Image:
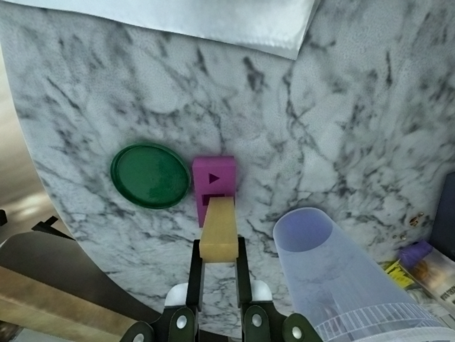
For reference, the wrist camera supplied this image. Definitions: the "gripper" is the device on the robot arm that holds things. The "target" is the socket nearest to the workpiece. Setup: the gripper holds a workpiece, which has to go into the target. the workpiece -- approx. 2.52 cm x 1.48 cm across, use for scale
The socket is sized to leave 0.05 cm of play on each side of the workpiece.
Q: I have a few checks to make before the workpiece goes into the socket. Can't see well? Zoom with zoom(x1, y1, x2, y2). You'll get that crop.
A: zoom(150, 160, 300, 310)
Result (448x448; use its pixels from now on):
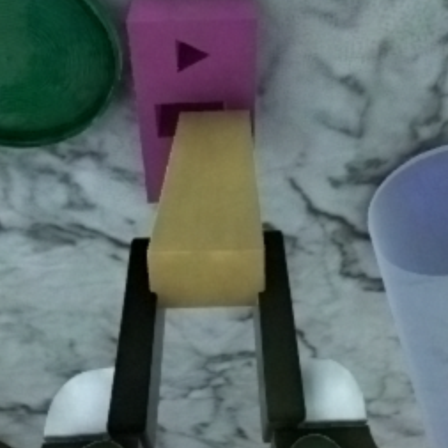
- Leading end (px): (215, 129)
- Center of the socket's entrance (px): (191, 119)
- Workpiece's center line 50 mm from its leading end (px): (210, 212)
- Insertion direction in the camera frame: [-0.06, -0.47, 0.88]
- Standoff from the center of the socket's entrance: 5.4 mm
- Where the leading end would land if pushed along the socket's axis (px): (214, 119)
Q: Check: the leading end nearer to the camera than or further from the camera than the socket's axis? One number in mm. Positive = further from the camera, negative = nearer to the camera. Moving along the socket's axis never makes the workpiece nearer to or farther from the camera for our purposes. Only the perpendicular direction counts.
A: 0.3
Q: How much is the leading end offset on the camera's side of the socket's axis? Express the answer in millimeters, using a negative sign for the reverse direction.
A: -0.3
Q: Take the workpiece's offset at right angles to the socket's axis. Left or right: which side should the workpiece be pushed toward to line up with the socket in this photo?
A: left
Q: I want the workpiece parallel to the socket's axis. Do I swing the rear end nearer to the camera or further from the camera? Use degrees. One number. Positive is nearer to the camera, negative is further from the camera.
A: -14
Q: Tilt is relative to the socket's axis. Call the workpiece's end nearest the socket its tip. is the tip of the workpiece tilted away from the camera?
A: yes
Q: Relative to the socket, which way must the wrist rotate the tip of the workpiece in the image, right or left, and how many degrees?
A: Left, 3 degrees
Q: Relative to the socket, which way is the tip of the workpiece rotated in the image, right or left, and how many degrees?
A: Right, 3 degrees
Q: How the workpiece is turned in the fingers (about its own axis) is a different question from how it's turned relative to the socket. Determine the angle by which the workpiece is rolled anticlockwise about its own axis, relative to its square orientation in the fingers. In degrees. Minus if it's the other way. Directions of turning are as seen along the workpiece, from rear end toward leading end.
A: 1
